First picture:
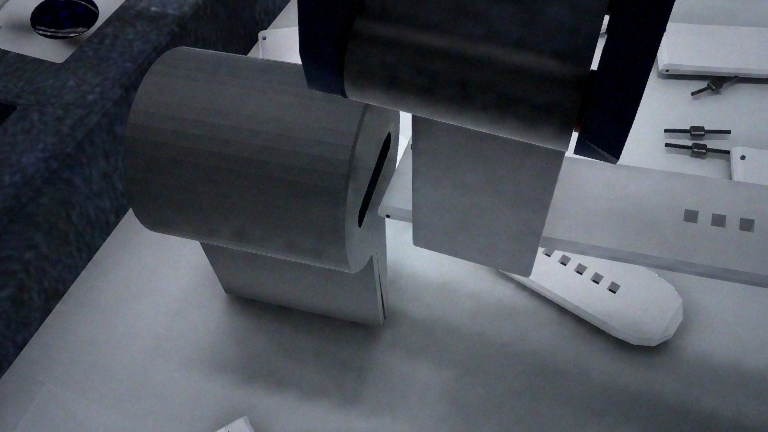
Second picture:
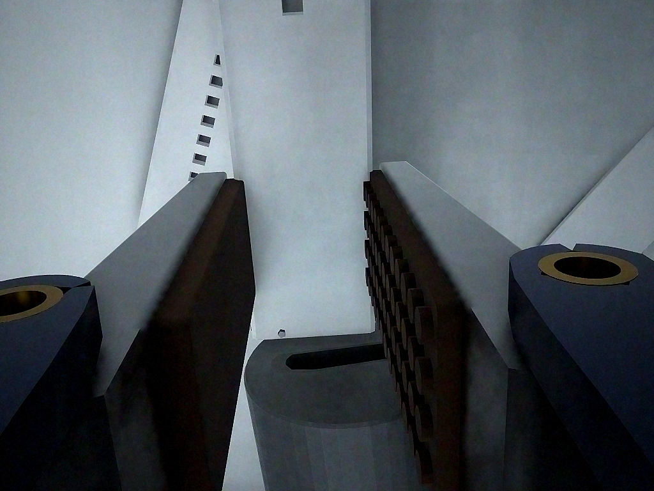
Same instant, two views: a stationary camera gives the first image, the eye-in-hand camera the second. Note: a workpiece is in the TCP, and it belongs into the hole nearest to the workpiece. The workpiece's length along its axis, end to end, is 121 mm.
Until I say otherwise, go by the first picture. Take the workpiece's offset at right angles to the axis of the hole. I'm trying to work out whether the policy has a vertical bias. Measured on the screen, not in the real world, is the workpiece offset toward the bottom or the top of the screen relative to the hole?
Top
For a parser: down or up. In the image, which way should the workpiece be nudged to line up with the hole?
down
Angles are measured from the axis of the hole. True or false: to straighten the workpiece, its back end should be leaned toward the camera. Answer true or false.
false
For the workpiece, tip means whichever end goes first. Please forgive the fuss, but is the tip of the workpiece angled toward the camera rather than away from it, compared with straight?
No
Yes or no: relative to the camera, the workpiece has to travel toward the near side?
Yes
